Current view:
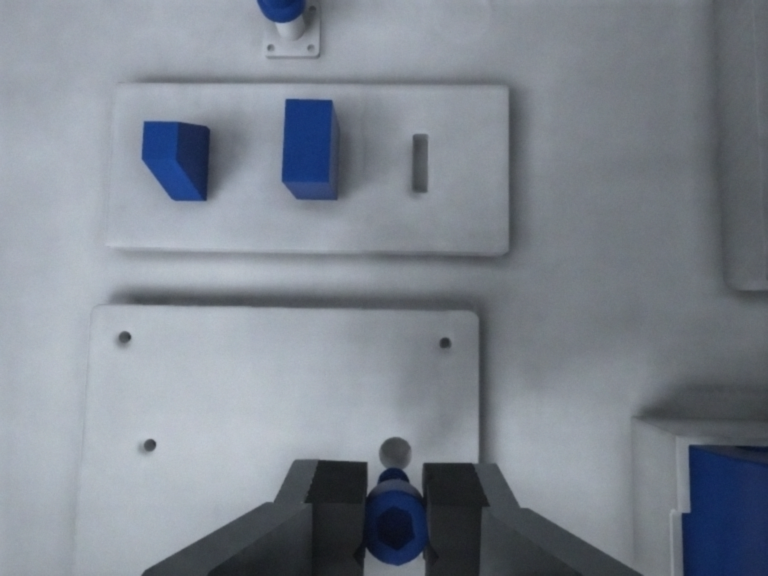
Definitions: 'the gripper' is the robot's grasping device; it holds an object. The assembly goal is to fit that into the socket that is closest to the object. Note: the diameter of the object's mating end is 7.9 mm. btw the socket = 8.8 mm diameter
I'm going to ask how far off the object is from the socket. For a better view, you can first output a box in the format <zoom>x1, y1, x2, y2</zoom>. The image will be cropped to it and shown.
<zoom>330, 396, 510, 576</zoom>
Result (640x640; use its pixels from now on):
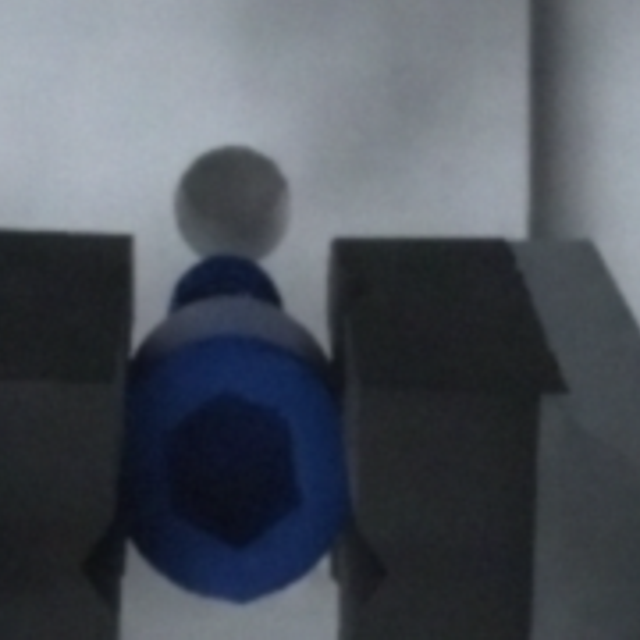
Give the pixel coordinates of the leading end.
[225, 314]
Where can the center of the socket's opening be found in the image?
[233, 206]
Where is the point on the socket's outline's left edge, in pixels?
[175, 206]
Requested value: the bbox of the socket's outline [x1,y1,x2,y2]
[176, 147, 291, 265]
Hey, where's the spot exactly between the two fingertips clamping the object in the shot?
[229, 338]
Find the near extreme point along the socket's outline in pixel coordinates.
[233, 147]
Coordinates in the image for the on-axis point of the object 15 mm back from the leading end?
[228, 385]
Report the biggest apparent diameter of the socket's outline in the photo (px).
118 px
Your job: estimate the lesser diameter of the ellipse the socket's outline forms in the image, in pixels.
114 px
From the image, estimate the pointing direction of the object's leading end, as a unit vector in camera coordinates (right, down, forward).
[0.01, 0.19, 0.98]
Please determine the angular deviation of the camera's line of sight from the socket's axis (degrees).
18°
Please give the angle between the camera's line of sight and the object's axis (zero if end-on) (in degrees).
14°
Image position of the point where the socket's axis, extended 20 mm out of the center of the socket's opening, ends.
[235, 312]
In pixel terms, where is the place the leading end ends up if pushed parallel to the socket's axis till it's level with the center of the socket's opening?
[225, 253]
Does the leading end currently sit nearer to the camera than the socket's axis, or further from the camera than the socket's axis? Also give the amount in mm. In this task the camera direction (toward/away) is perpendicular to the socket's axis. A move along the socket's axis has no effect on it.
further, 3 mm
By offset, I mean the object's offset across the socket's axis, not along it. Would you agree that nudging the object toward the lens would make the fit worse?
No
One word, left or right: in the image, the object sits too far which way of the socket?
left
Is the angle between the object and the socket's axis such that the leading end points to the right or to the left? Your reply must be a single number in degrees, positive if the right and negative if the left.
-1
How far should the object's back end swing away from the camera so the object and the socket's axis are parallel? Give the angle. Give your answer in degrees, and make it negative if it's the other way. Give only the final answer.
7
